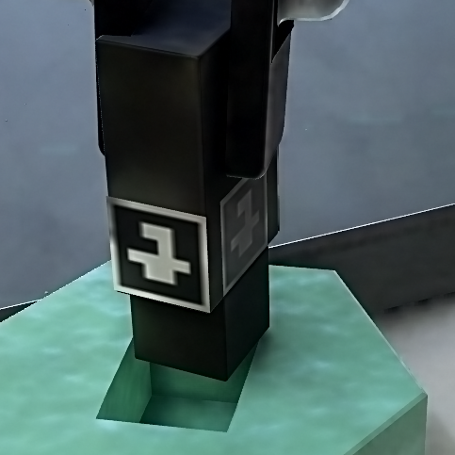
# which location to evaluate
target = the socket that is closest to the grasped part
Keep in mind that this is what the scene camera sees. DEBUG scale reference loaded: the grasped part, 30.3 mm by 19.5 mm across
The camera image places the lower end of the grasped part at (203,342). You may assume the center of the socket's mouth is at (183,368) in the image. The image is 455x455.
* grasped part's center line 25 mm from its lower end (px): (197,231)
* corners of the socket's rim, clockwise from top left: (144,311), (265,322), (227,432), (94,418)
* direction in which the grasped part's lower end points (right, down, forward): [0.03, 0.83, 0.56]
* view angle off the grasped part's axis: 55°
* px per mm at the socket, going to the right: 5.3
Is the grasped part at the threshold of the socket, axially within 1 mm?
yes
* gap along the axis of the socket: 0.5 mm
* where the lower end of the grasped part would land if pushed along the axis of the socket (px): (203,345)
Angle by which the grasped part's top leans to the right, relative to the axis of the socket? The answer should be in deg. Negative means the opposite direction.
0
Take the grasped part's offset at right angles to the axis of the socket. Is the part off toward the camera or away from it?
away
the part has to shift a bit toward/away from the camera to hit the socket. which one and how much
toward, 7.3 mm
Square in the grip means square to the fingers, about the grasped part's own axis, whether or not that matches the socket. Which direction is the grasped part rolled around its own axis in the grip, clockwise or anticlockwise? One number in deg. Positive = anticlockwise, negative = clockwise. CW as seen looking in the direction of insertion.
-14
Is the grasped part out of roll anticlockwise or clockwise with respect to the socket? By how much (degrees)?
14° clockwise
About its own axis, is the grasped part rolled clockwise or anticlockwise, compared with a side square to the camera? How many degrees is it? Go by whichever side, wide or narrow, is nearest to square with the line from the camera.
28° clockwise
